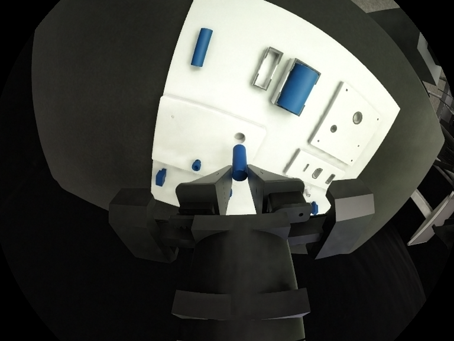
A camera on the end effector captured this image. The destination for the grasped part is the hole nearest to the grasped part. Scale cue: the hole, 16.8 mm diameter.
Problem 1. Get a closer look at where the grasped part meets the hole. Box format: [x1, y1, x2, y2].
[200, 100, 300, 200]
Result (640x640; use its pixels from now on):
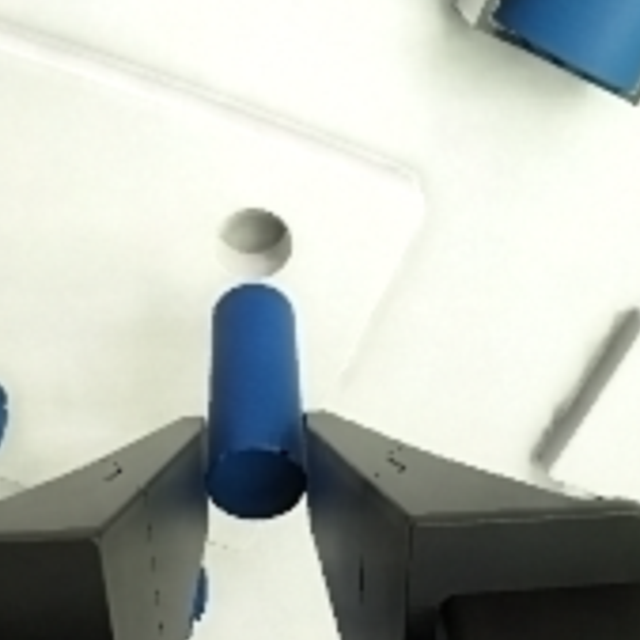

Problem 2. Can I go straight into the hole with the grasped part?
No. Tilt the grasped part's tail end 4° closer to the camera, pivoting on its leading end. Move the grasped part 3.8 mm closer to the camera. Then slide it straight in.

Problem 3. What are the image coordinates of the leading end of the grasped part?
[253, 317]

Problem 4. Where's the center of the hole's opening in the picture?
[252, 245]

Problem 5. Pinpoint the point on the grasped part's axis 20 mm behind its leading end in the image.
[254, 377]

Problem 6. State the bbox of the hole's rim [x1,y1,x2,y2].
[212, 209, 291, 280]

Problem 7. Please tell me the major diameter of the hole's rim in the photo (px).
79

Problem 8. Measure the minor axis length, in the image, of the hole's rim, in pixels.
71

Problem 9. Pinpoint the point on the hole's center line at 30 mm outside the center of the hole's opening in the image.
[255, 310]

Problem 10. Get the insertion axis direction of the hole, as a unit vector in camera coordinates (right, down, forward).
[0.05, -0.58, 0.81]

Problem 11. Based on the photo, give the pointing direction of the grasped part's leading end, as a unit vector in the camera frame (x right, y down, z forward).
[0.05, -0.64, 0.77]

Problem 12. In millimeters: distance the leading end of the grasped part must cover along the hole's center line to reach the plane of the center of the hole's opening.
25.4 mm

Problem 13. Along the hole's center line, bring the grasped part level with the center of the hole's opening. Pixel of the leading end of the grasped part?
[251, 261]

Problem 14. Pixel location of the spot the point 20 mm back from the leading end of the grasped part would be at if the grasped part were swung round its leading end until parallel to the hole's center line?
[255, 370]
